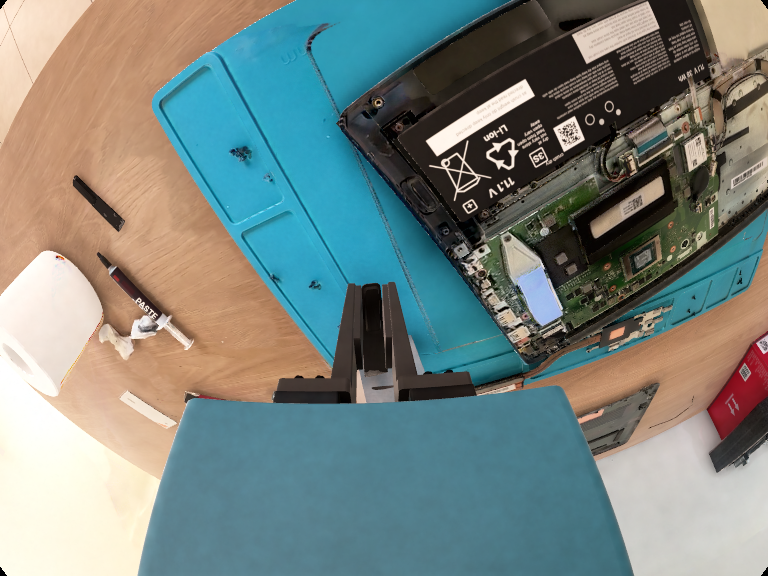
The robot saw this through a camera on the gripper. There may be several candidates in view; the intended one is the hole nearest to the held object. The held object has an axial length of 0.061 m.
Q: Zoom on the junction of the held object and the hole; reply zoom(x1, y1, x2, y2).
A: zoom(310, 290, 430, 410)
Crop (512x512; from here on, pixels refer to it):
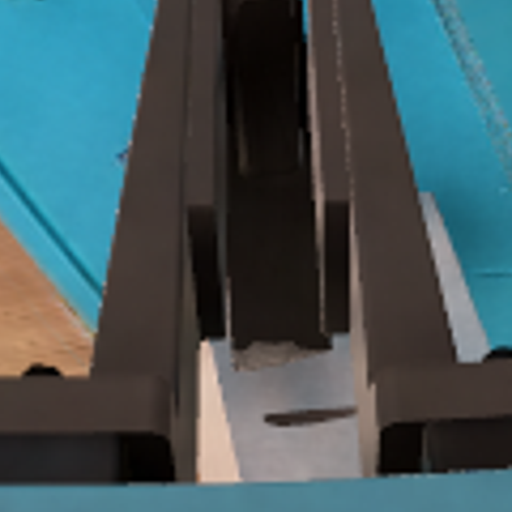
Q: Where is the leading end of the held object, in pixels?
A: (282, 366)
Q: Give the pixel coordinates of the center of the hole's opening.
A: (313, 416)
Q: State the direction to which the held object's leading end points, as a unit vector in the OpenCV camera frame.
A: [0.03, 0.94, 0.35]
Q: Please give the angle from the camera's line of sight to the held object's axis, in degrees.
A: 54
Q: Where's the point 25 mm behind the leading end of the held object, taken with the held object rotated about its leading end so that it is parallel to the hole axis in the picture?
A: (306, 258)
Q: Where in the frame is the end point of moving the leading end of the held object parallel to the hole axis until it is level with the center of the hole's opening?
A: (271, 416)
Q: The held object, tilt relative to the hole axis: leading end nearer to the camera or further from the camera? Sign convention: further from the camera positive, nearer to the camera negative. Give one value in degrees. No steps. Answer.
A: -17
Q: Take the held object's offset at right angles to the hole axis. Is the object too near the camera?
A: Yes
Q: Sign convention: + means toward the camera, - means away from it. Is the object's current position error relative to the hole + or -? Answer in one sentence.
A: The error is +.
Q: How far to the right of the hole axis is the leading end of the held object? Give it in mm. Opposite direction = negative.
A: -6
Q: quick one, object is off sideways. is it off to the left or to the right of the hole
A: to the left
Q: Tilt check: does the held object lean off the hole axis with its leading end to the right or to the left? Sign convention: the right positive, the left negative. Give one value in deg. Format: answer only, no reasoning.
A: 13
